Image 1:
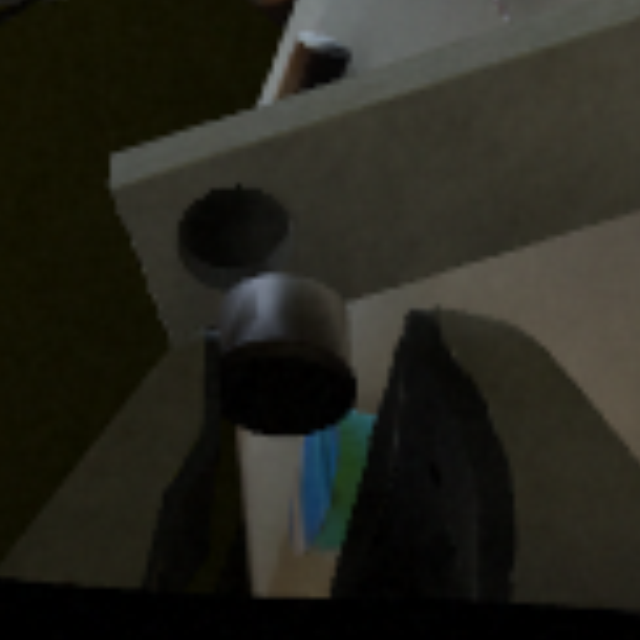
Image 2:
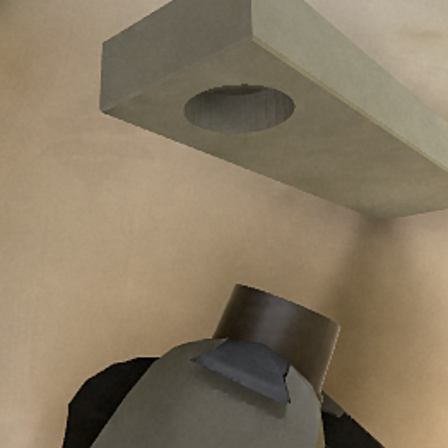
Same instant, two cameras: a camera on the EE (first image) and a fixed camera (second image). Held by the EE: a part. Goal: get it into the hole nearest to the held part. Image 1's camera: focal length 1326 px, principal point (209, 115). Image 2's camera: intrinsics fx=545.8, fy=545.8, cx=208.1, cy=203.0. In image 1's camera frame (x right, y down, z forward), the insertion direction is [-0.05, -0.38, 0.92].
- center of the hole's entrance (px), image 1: (236, 239)
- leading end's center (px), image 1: (283, 315)
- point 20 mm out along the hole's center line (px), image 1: (247, 317)
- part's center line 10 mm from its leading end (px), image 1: (280, 390)
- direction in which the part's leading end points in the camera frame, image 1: [0.07, -0.70, 0.71]
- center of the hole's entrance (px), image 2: (238, 111)
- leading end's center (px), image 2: (286, 305)
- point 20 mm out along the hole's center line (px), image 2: (243, 248)
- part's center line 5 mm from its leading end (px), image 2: (273, 342)
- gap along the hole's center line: 27.6 mm
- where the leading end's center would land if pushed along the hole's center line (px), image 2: (276, 114)
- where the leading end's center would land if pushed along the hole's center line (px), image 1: (262, 208)

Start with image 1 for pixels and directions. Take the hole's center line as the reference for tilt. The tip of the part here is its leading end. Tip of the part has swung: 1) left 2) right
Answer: 2

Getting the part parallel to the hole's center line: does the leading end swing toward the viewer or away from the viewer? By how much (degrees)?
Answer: 21° away

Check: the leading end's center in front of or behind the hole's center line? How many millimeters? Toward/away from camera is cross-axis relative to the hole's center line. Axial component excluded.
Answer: 4.0 mm in front

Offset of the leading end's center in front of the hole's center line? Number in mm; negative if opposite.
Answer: 4.0
